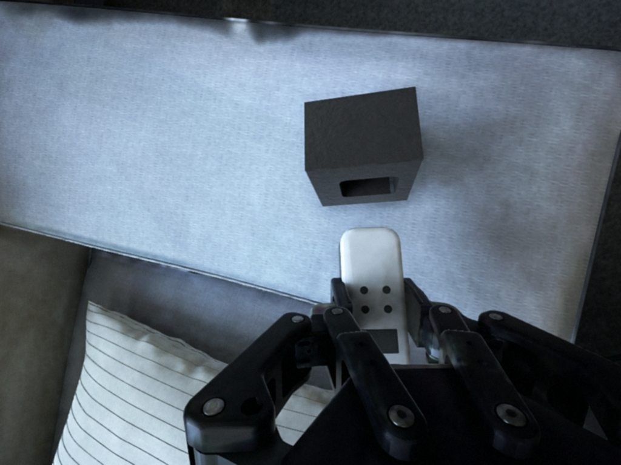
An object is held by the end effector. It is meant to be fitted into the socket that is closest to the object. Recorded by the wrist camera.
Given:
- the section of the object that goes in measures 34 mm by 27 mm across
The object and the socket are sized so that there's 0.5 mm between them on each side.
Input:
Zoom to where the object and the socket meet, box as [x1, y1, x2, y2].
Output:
[210, 140, 450, 380]
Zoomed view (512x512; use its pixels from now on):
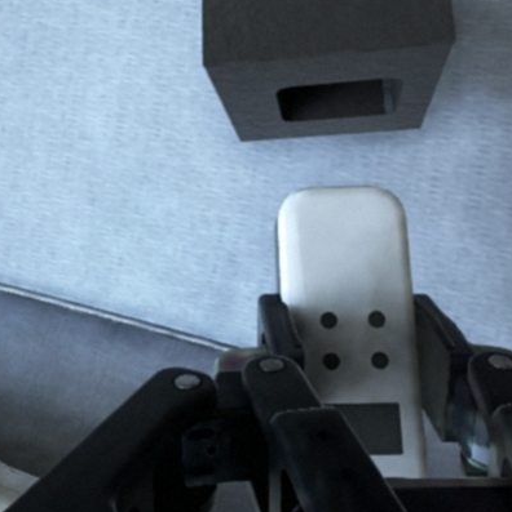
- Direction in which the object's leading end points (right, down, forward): [-0.02, -0.98, 0.22]
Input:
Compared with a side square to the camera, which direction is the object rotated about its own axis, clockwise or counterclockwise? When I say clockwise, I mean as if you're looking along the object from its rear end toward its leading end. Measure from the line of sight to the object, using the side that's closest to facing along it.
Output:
Clockwise
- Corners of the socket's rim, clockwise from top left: (274, 88), (405, 76), (395, 113), (282, 122)
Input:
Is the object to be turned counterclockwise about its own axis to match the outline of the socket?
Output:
Yes
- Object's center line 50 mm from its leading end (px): (345, 374)
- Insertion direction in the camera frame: [-0.01, -0.97, 0.23]
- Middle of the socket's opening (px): (338, 101)
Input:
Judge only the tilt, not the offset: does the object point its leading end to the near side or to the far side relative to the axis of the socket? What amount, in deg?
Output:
Near side, 1 deg
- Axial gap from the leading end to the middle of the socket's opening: 27 mm
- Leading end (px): (333, 194)
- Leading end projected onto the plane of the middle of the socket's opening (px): (328, 104)
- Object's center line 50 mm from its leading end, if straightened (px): (344, 375)
